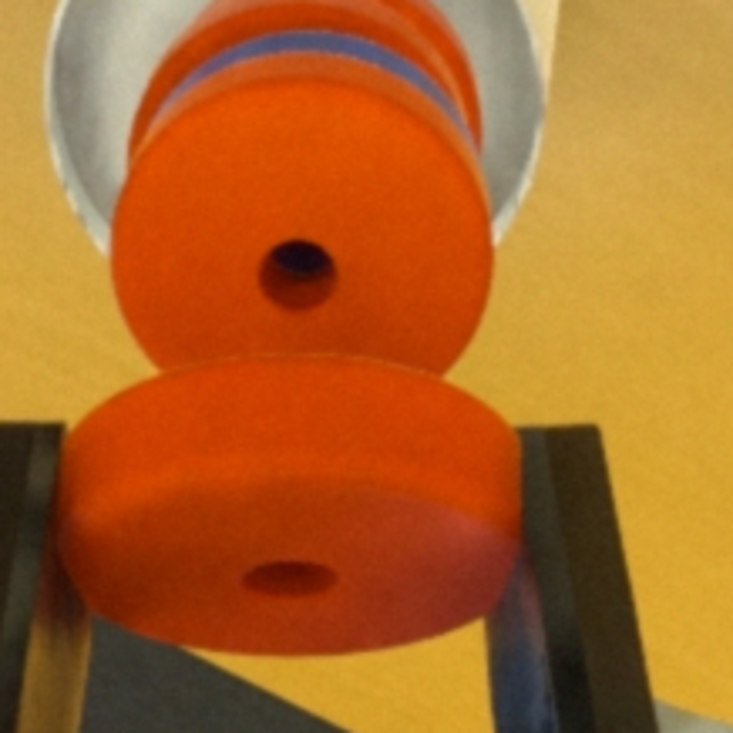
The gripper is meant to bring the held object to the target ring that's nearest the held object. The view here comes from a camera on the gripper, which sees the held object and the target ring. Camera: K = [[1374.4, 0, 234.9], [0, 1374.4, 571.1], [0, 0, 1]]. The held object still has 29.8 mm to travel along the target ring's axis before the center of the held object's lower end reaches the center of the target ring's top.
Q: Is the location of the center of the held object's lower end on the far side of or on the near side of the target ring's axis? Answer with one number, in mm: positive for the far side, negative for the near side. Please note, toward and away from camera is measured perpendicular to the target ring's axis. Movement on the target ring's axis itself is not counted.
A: 1.7
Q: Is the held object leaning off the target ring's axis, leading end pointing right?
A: no
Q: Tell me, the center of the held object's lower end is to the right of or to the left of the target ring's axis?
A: right
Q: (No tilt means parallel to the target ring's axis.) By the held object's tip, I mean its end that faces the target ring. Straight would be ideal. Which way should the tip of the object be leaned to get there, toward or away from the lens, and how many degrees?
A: Away from the lens, 27°
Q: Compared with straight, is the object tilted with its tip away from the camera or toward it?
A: It's tilted with its tip toward the camera.
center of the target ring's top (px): (297, 277)
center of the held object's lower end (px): (290, 469)
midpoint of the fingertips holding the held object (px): (289, 494)
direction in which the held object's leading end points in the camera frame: [0.02, -0.92, 0.40]
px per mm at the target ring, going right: 10.3
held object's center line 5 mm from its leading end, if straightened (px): (286, 506)
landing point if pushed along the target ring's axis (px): (311, 294)
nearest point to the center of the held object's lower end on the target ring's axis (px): (273, 450)
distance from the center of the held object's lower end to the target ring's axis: 2.3 mm
